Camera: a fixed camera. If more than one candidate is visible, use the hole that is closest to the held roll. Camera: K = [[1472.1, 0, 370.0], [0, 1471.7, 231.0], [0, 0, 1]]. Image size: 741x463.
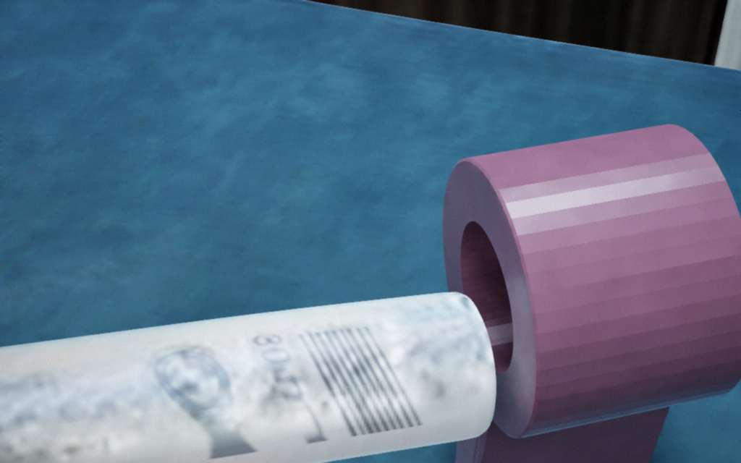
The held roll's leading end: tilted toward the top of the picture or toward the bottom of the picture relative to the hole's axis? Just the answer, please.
down
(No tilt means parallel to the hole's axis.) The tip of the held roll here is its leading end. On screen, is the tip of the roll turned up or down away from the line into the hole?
down
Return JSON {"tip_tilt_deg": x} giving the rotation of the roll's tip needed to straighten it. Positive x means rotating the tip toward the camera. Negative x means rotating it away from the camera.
{"tip_tilt_deg": 4.3}
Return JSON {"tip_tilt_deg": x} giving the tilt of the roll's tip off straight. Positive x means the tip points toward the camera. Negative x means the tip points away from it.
{"tip_tilt_deg": -4.3}
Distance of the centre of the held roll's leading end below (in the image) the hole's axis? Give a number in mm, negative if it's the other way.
14.7
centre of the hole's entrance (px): (485, 298)
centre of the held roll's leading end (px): (471, 363)
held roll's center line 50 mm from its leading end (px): (269, 390)
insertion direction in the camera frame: [0.96, -0.17, 0.21]
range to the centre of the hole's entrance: 35.9 cm
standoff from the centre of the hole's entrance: 6.8 mm
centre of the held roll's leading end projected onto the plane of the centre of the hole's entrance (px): (498, 358)
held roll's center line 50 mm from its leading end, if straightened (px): (268, 403)
